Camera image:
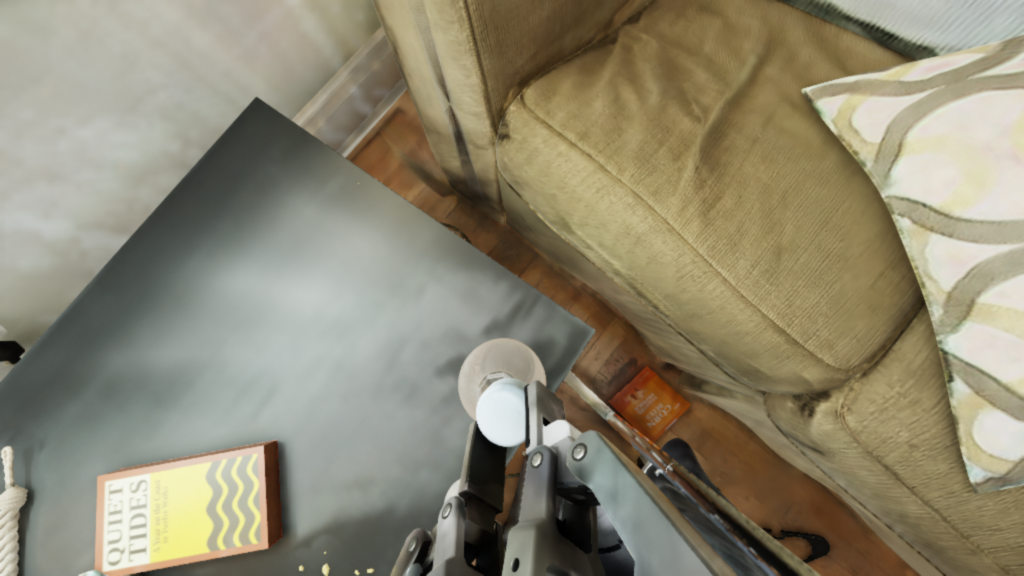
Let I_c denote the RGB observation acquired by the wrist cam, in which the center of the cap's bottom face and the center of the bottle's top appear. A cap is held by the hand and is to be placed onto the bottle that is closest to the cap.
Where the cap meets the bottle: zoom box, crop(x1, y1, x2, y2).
crop(470, 350, 570, 450)
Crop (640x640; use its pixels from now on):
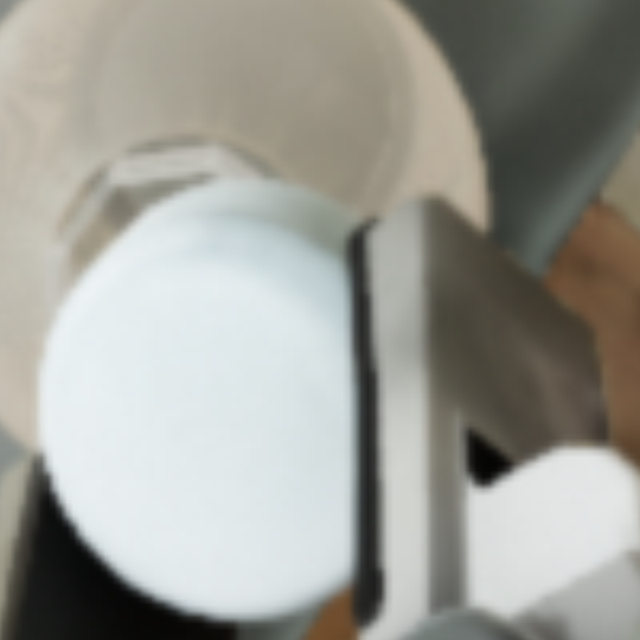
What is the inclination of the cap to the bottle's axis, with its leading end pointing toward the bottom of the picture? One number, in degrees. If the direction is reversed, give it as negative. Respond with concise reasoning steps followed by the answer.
Leading end at (257, 364)
10 mm back along its center line: (232, 409)
If it were straight, that would be at (253, 394)
The difference has a component of 15.4 px toward the bottom of the picture
At about 13.84 px/mm, that's 15.4 / 13.84 = 1.1 mm
Its tail end leans asin(1.1 / 10) = 6° that way, so its leading end points toward the top of the picture
Answer: -6
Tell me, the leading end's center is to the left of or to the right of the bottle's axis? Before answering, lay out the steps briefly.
Leading end at (257, 364), bottle at (179, 298)
Gap along the axis ≈ 10.9 mm
Pushed straight on, it lands at (260, 336)
Its miss has a component of 81.1 px right
Scale that way ≈ 11.59 px/mm
Offset = 81.1 / 11.59 = 7.0 mm
Answer: right
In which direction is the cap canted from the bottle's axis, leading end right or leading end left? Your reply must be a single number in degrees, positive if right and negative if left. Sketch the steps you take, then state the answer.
Leading end at (257, 364)
10 mm back along its center line: (232, 409)
If it were straight, that would be at (253, 394)
The difference has a component of 20.6 px left
At about 13.19 px/mm, that's 20.6 / 13.19 = 1.6 mm
Its tail end leans asin(1.6 / 10) = 9° that way, so its leading end points right
Answer: +9
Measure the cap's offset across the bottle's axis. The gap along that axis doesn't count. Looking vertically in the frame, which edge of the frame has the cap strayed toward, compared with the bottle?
The bottom edge
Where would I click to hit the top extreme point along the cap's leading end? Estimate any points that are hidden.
(253, 176)
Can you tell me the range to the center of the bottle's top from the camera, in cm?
18.3 cm
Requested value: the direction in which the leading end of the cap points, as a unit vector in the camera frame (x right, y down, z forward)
[0.18, 0.04, 0.98]
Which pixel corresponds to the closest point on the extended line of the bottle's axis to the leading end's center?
(170, 324)
